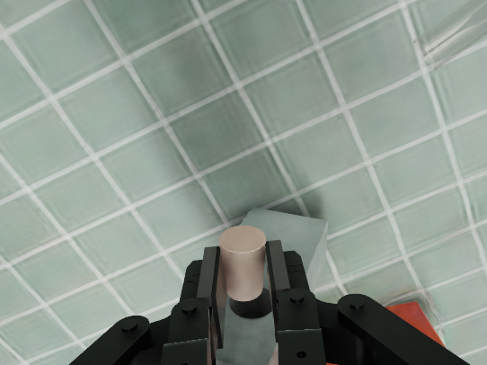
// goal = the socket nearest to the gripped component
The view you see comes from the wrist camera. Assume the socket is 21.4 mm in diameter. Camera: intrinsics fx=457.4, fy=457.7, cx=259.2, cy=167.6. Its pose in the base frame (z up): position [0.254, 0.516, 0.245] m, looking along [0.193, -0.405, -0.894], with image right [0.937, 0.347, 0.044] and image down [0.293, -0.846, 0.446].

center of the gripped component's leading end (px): (244, 288)
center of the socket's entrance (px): (252, 301)
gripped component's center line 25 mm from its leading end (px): (242, 242)
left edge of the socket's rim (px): (229, 302)
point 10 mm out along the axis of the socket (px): (252, 284)
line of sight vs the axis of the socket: 47°
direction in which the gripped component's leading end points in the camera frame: [0.01, 0.89, 0.46]
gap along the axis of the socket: 14 mm
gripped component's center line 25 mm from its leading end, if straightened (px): (242, 241)
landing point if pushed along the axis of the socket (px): (245, 313)
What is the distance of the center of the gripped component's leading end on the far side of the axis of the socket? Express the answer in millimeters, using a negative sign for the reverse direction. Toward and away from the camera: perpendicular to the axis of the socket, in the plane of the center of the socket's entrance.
-7
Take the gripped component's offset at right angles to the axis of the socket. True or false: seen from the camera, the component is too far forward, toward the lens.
True
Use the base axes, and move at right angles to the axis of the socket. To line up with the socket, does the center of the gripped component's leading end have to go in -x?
no
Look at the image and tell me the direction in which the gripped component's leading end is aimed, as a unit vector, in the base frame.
[0.36, -0.93, -0.02]
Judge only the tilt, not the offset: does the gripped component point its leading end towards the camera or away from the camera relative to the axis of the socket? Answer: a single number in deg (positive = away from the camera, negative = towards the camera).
1
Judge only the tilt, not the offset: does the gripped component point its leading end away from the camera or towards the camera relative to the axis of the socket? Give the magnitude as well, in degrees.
away, 1°
